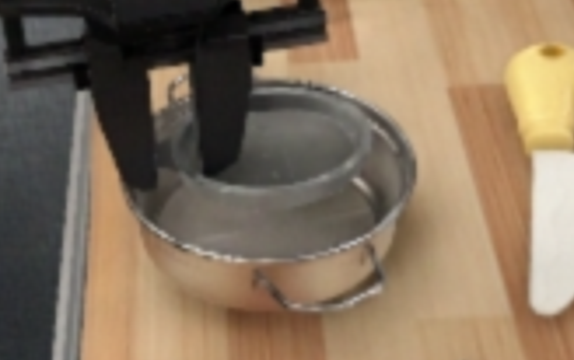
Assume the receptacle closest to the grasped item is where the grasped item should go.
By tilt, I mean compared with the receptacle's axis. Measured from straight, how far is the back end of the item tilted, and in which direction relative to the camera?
5.8°, away from the camera
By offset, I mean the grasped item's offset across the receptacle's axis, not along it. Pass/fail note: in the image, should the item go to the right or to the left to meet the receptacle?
To the left
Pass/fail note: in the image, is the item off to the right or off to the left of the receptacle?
Off to the right
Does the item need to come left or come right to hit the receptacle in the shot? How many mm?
Left, 1.9 mm
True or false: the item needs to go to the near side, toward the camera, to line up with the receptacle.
False
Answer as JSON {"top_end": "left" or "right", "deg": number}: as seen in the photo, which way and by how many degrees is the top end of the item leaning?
{"top_end": "left", "deg": 2.6}
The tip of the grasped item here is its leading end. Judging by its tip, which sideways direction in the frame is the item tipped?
Right
